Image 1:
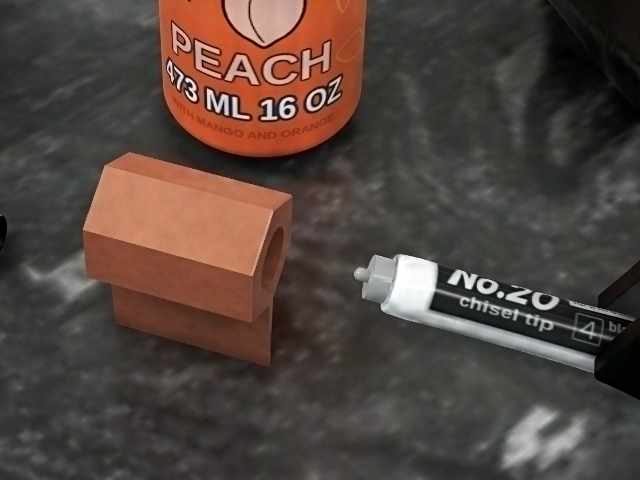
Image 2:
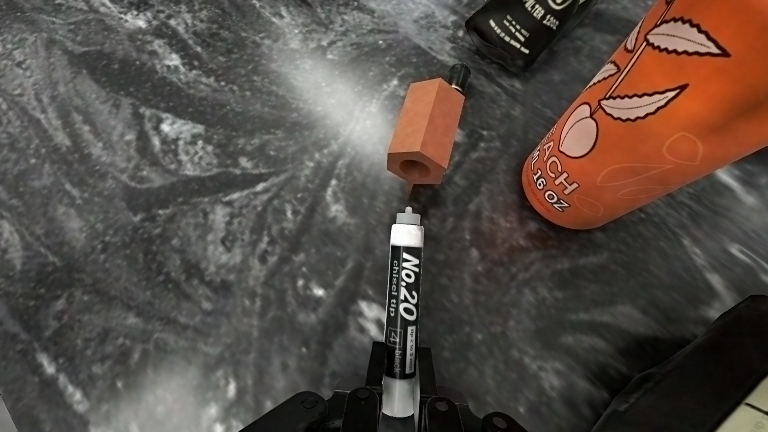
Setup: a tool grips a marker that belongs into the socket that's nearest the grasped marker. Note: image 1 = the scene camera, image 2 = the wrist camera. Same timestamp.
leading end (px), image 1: x=354, y=272
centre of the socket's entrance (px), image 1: x=272, y=258
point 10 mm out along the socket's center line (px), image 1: x=306, y=267
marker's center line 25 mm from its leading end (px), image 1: x=439, y=296
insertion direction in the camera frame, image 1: [-0.95, -0.25, 0.19]
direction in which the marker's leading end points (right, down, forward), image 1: [-0.95, -0.27, -0.14]
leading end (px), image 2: x=408, y=206
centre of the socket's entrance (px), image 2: x=414, y=169
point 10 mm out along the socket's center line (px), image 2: x=410, y=184
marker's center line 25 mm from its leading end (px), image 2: x=406, y=253
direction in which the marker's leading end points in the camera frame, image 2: [0.07, -0.99, 0.10]
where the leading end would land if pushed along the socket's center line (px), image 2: x=419, y=170
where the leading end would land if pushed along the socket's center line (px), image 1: x=275, y=251
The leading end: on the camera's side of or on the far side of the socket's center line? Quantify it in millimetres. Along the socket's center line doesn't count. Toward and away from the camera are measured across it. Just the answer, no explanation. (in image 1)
1.6 mm to the far side
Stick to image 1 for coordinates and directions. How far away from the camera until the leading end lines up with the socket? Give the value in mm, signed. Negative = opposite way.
-1.6
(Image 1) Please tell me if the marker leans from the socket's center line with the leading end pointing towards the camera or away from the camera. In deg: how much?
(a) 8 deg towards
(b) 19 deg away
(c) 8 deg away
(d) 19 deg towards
d
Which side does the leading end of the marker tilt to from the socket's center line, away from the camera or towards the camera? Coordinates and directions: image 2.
towards
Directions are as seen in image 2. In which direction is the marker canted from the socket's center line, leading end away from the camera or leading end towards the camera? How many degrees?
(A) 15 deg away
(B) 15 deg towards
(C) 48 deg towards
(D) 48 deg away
B
